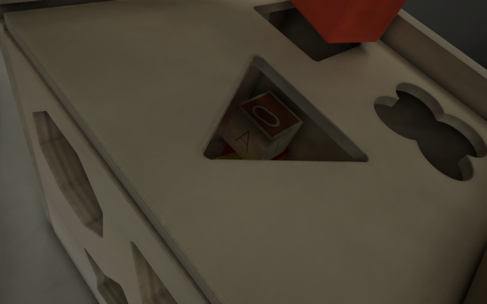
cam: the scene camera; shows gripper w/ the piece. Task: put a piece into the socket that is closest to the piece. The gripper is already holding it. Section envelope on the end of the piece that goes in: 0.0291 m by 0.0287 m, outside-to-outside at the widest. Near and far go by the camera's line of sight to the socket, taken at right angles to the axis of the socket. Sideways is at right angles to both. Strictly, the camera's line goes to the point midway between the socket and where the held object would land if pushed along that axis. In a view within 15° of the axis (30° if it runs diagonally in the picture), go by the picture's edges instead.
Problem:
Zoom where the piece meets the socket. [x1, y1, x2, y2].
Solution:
[220, 0, 460, 240]
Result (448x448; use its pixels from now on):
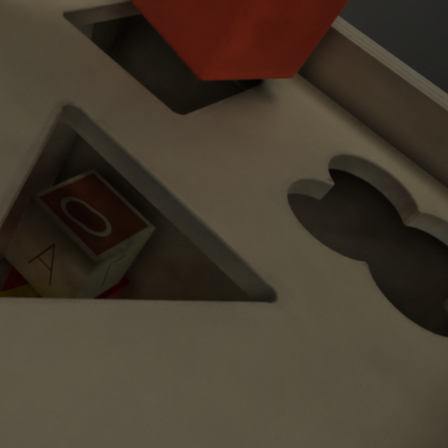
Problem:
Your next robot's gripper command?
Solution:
Turn the piece 15 degrees anticlockwise, as seen from its tail end. Shift the piece 0.73 cm to the left and 0.44 cm toward the viewer. Then push it straight in.
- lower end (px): (210, 40)
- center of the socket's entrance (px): (166, 49)
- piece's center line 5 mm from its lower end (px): (222, 18)
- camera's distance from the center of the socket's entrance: 14.4 cm
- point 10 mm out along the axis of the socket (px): (189, 6)
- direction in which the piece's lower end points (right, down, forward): [-0.31, 0.60, 0.74]
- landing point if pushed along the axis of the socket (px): (200, 57)
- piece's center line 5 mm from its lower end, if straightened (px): (222, 18)
